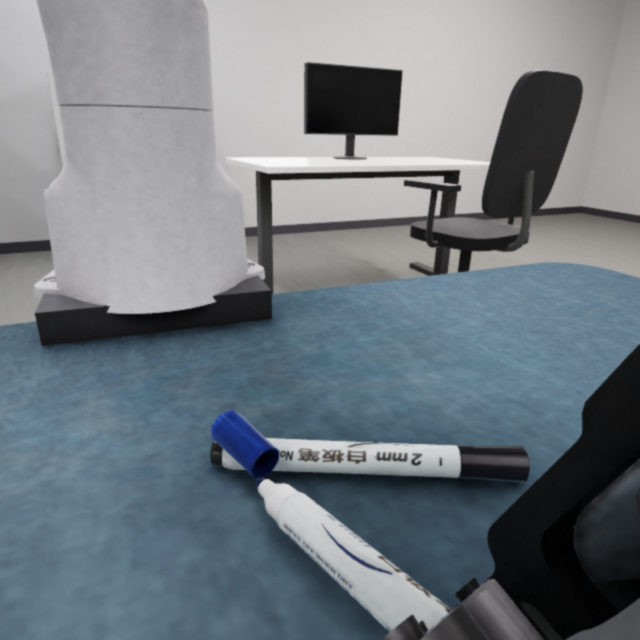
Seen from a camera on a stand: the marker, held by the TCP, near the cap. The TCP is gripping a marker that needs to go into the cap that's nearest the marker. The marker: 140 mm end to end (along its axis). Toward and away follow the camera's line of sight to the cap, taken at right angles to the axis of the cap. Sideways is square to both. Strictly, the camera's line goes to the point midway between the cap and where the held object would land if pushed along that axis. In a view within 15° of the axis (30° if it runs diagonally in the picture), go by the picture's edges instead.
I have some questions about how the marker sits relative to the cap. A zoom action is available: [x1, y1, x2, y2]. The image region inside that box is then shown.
[210, 430, 330, 550]
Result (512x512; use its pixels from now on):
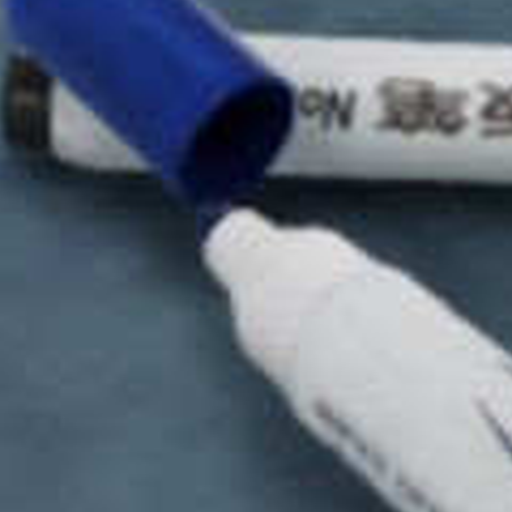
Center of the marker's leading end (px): (203, 215)
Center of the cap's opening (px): (238, 141)
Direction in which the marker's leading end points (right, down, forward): [-0.60, -0.17, 0.78]
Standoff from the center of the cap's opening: 2.4 mm
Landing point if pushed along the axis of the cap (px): (188, 200)
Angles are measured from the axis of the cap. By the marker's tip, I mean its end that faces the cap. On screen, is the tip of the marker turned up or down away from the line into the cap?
down
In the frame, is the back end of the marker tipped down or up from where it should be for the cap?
up
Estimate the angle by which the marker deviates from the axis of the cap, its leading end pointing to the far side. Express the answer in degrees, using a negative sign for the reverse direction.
15
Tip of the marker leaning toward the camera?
No
